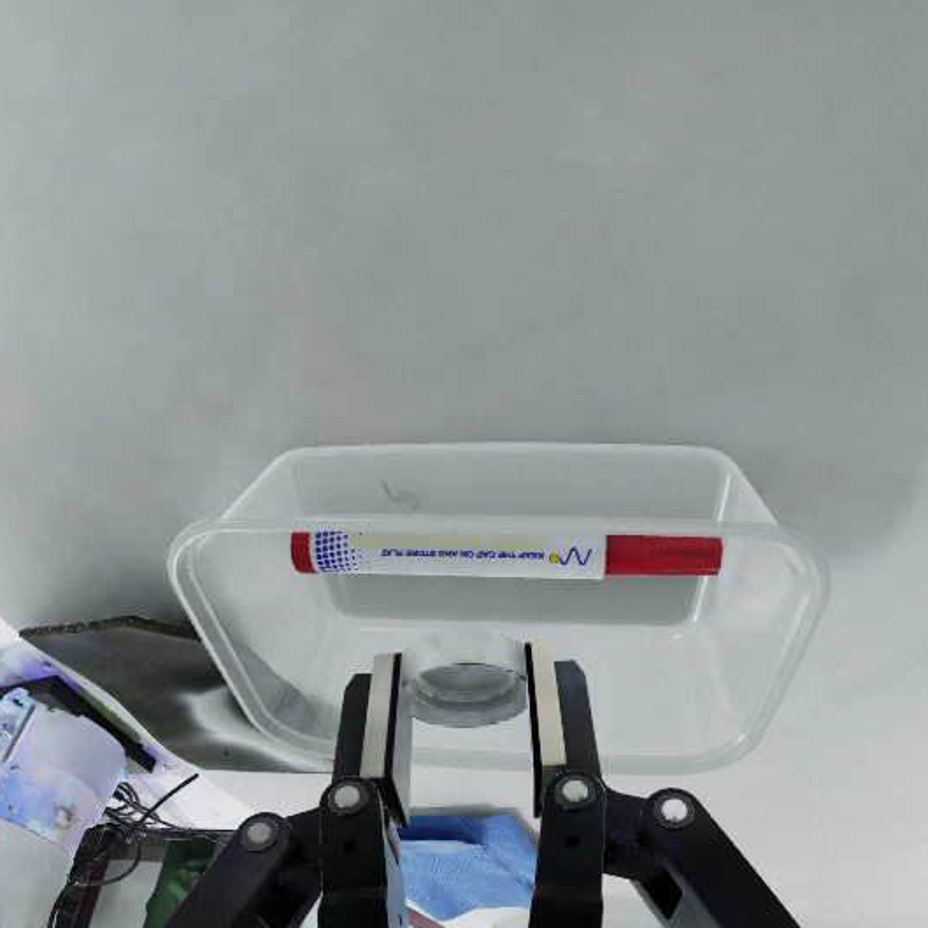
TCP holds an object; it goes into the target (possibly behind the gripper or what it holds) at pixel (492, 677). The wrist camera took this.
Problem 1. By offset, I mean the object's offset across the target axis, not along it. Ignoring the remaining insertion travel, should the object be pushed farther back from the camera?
Yes.
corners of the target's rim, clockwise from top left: [151, 534], [843, 542], [735, 772], [274, 750]
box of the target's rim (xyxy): [151, 534, 843, 772]
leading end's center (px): [464, 663]

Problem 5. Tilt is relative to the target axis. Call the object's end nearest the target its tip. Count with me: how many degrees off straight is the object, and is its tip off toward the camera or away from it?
4 degrees, toward the camera.

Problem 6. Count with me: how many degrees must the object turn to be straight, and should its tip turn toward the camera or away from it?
4 degrees, away from the camera.

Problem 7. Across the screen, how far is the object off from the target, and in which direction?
7 mm to the left

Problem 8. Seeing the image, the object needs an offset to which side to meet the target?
The right
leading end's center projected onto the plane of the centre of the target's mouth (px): [470, 624]
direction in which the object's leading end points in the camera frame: [0.01, -0.79, 0.61]
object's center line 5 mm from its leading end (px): [465, 680]
